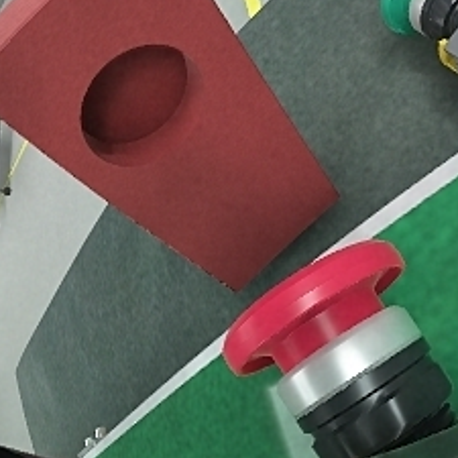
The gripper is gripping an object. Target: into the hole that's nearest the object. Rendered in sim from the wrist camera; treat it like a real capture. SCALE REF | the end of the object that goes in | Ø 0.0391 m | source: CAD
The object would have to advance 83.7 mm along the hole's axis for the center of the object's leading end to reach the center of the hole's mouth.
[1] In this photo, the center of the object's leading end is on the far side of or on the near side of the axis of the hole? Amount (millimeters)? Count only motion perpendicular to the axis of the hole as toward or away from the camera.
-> 1.8 mm to the far side
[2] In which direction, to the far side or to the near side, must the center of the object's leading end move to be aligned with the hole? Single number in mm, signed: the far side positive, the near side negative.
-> -1.8
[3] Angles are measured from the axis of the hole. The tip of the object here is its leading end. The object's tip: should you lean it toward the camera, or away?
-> away
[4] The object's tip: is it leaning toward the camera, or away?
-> toward
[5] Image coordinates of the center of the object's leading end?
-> (300, 287)
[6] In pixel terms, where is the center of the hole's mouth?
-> (144, 108)
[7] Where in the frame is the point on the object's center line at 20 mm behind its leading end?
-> (357, 375)
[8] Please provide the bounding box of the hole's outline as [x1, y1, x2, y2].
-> [80, 44, 204, 166]
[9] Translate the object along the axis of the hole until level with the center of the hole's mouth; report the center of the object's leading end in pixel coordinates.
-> (156, 105)
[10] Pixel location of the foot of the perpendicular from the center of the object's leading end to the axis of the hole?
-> (284, 295)
